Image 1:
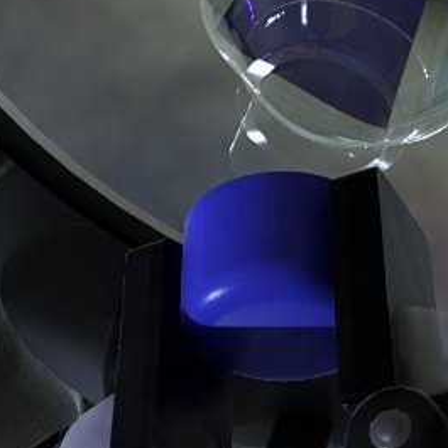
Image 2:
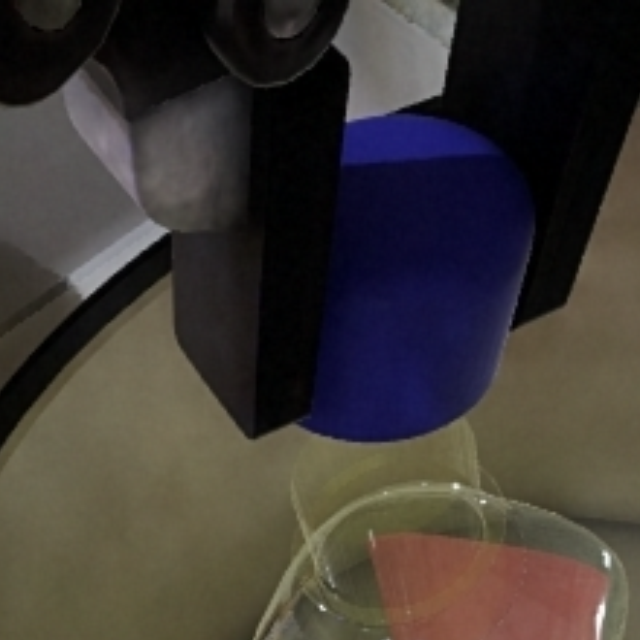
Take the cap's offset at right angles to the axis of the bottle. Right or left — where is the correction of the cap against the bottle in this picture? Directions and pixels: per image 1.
Left
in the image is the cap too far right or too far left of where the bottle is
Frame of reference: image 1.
too far right
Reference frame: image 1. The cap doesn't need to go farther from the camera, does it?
Yes, it does.
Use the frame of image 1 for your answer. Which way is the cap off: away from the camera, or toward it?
toward
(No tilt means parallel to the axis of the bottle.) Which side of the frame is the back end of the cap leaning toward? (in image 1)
Right
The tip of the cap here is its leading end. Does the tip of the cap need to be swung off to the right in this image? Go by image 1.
Yes.
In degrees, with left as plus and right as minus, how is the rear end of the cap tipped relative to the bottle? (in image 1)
-16°
